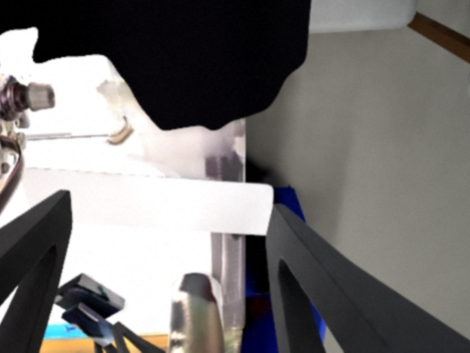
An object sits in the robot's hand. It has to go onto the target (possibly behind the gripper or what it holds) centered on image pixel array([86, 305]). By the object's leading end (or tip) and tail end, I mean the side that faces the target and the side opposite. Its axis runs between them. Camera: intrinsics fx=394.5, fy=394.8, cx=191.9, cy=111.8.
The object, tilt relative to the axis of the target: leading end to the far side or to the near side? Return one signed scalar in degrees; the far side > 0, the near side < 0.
3
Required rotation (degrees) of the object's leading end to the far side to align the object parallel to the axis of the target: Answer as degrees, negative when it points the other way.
-3
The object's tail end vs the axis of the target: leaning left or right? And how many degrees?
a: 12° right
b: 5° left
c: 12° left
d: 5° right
b
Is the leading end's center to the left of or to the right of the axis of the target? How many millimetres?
13.2 mm right
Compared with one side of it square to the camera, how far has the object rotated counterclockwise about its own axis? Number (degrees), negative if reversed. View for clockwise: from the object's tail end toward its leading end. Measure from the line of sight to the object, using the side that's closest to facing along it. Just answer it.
-28
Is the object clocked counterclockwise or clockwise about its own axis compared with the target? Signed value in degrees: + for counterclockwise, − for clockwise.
1
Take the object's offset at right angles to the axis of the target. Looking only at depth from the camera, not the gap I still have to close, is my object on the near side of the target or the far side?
It's on the far side.
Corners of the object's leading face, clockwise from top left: (62, 312), (79, 300), (122, 331), (106, 342)
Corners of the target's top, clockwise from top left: (49, 301), (78, 280), (123, 309), (94, 327)
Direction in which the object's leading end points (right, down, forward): [0.06, -0.41, 0.91]
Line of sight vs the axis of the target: 56°
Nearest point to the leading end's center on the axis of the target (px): (83, 316)
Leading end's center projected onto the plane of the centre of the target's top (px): (95, 310)
